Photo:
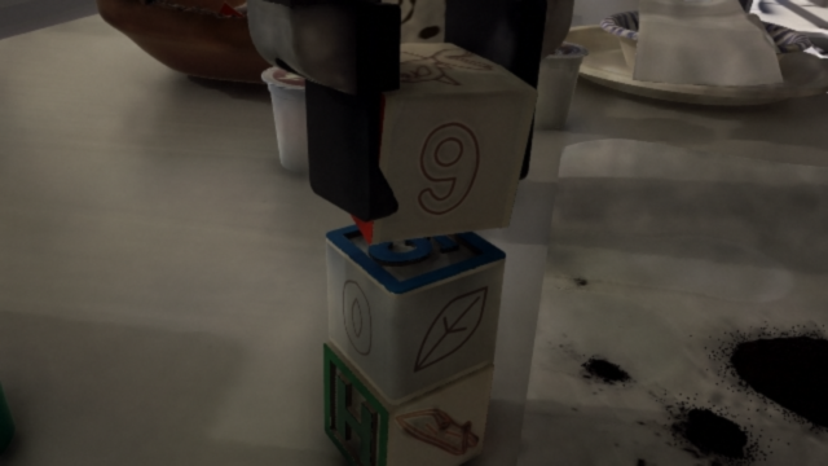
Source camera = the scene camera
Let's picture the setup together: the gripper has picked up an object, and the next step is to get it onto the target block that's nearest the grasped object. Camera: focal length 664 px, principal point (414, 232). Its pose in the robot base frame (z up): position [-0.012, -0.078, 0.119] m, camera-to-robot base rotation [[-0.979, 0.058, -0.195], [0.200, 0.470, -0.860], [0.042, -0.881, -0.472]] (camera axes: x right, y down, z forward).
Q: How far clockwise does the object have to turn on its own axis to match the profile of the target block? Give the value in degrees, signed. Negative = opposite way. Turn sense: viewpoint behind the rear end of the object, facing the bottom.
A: -12
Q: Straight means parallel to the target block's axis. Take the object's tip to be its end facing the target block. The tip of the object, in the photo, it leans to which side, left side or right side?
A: left
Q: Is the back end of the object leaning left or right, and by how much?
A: Right, 4°
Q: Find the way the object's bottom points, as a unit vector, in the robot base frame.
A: [0.06, -0.07, -1.00]
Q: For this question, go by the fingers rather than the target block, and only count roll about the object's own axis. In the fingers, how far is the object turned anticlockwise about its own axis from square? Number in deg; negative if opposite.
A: -15
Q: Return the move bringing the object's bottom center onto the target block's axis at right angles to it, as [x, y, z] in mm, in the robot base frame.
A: [-0.7, -0.2, 0.0]
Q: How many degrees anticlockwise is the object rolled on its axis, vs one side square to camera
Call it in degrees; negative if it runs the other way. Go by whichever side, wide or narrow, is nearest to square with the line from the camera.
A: 26
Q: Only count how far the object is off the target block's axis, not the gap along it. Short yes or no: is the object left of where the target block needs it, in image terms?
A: Yes
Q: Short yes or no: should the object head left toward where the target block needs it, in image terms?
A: No
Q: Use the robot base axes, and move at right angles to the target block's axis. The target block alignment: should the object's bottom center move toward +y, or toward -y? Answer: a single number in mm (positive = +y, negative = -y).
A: -0.2
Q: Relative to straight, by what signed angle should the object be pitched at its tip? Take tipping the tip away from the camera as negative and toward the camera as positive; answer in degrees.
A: +3°
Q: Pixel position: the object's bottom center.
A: (413, 201)
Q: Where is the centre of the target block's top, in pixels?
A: (414, 242)
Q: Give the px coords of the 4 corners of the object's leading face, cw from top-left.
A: (325, 175), (446, 165), (508, 229), (370, 247)
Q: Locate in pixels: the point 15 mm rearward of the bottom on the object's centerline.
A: (421, 136)
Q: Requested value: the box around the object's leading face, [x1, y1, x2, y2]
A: [325, 165, 508, 247]
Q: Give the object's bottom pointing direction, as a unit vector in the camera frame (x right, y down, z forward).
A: [-0.11, 0.85, 0.52]
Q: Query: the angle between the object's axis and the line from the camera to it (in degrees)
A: 61
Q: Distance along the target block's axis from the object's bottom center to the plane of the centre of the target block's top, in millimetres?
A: 10.2 mm
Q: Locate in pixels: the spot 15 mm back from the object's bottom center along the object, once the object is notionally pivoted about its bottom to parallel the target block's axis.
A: (416, 134)
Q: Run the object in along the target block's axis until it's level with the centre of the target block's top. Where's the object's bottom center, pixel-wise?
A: (411, 243)
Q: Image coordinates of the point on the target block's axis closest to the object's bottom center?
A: (416, 201)
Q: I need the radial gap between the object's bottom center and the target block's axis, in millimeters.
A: 0.8
